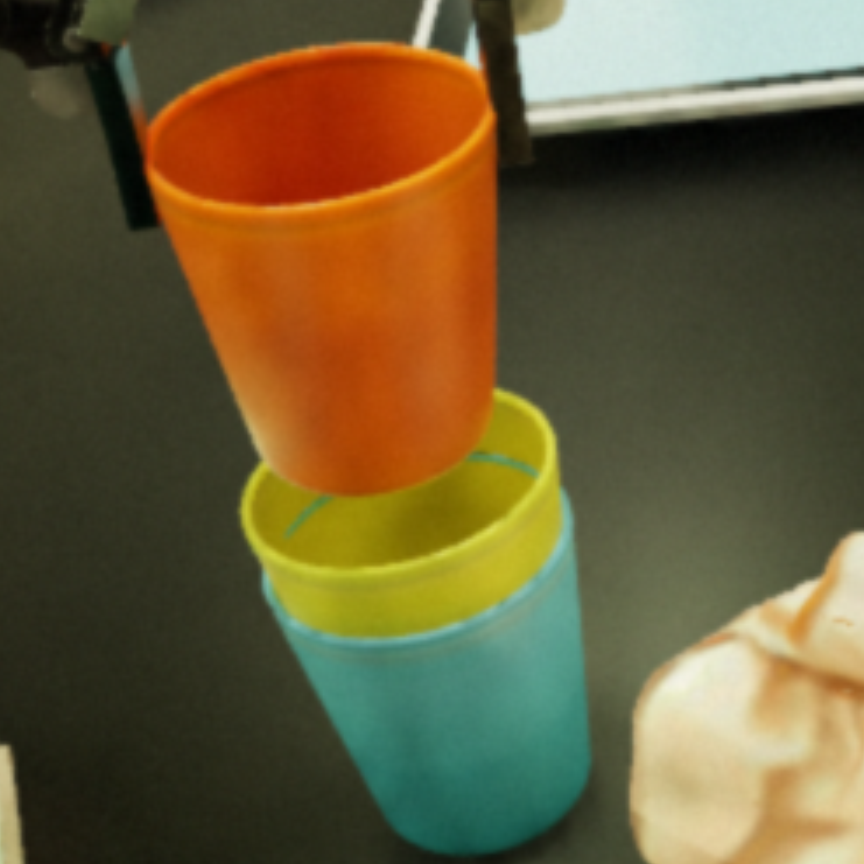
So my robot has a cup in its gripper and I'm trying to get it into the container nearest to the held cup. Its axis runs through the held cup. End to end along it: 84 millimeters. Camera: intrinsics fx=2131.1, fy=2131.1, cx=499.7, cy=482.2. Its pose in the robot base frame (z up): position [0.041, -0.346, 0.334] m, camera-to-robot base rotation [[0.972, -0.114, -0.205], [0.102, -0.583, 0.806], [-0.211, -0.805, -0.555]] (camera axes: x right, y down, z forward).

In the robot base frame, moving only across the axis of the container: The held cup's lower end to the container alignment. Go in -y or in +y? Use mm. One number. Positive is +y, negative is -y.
-2.3
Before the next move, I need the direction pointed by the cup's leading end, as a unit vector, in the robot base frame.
[-0.09, 0.02, -1.00]
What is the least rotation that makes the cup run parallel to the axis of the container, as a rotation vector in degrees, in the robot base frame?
[-1, -5, 0]
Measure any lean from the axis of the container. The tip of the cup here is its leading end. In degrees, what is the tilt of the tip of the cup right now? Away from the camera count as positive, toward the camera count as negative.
+3°
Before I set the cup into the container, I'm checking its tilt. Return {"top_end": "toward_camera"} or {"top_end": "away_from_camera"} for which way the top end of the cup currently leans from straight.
{"top_end": "toward_camera"}
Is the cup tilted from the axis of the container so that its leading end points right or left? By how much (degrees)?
5 degrees left
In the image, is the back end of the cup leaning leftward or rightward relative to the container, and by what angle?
Rightward, 5°
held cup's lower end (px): (377, 436)
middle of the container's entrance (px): (396, 472)
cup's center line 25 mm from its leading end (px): (361, 349)
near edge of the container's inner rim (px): (421, 557)
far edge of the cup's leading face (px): (361, 380)
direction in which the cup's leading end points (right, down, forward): [0.12, 0.80, 0.59]
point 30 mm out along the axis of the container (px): (365, 368)
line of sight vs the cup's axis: 56 degrees
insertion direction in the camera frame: [0.21, 0.80, 0.56]
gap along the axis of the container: 9.4 mm
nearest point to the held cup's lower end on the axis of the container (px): (387, 440)
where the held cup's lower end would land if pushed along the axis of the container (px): (387, 468)
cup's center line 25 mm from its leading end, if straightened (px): (351, 348)
